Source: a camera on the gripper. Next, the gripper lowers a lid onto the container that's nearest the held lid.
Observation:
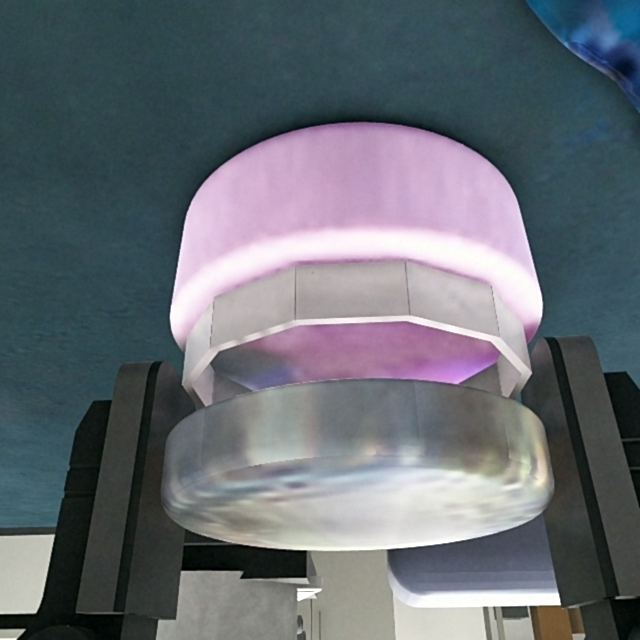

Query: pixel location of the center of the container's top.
(355, 396)
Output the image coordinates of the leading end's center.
(354, 452)
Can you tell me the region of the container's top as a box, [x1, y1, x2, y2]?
[184, 315, 527, 445]
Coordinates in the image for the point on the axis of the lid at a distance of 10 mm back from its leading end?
(357, 514)
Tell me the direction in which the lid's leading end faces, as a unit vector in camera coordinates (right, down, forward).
[-0.02, -0.87, 0.49]
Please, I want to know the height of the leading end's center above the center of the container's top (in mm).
7.4 mm
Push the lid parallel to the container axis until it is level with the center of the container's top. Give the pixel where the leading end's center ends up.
(352, 409)
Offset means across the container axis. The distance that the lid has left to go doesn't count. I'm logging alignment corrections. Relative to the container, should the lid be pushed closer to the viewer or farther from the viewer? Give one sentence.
It should be pushed closer to the viewer.
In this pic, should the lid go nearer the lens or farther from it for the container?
Nearer
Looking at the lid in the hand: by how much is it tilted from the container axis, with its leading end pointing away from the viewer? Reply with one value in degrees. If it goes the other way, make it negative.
1
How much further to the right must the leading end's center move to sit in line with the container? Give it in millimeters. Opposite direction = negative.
0.5
